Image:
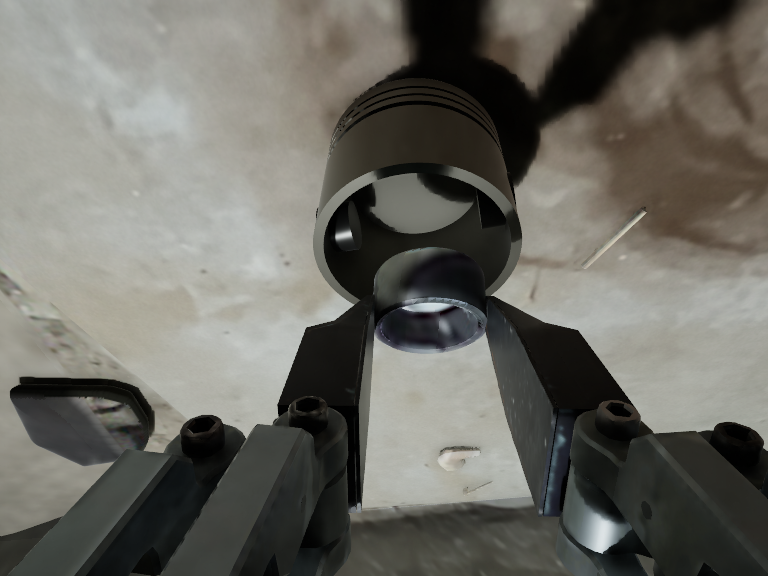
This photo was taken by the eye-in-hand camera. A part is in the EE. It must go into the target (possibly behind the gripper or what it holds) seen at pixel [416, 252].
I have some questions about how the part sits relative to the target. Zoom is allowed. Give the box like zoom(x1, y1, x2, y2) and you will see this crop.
zoom(290, 0, 690, 400)
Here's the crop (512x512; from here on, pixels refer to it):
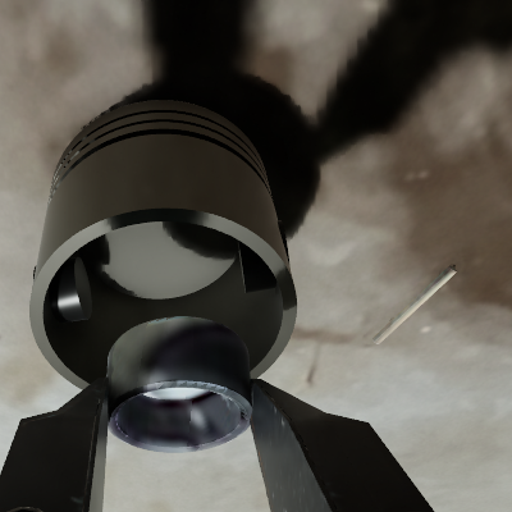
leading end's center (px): (177, 357)
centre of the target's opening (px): (161, 323)
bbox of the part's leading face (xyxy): [107, 314, 248, 393]
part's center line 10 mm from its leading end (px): (179, 397)
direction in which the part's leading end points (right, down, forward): [0.01, -0.84, 0.54]
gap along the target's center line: 14 mm
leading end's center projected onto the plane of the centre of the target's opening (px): (175, 313)
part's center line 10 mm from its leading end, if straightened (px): (179, 392)
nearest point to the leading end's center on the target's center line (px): (163, 366)

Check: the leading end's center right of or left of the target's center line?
right

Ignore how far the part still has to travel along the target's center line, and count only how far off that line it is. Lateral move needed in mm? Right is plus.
-3 mm

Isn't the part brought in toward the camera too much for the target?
Yes

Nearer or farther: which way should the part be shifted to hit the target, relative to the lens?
Farther

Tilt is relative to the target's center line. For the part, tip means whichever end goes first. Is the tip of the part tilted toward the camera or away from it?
toward

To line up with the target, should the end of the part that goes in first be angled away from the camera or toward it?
away
